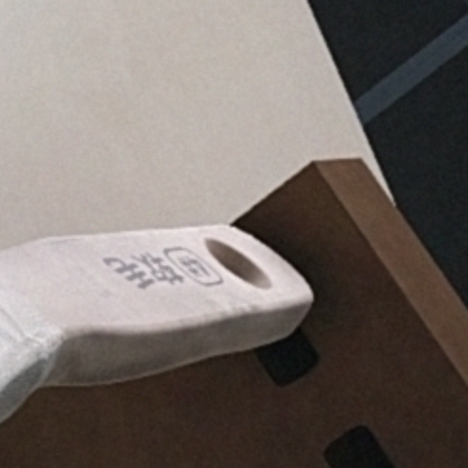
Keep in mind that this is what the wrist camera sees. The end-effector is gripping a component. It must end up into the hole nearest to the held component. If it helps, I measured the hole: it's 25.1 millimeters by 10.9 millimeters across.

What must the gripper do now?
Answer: Roll the component 17° clockwise, as seen from its back end. Shift the component 8.2 mm toward the bottom of the picture and 5.5 mm to the far side. Then guide it straight in.
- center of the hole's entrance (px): (265, 323)
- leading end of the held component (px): (269, 277)
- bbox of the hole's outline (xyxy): [209, 254, 322, 391]
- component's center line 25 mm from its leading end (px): (219, 287)
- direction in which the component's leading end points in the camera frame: [0.40, -0.03, 0.92]
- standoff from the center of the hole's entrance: 5.2 mm
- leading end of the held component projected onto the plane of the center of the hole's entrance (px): (278, 275)
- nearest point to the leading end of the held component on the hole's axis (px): (256, 326)
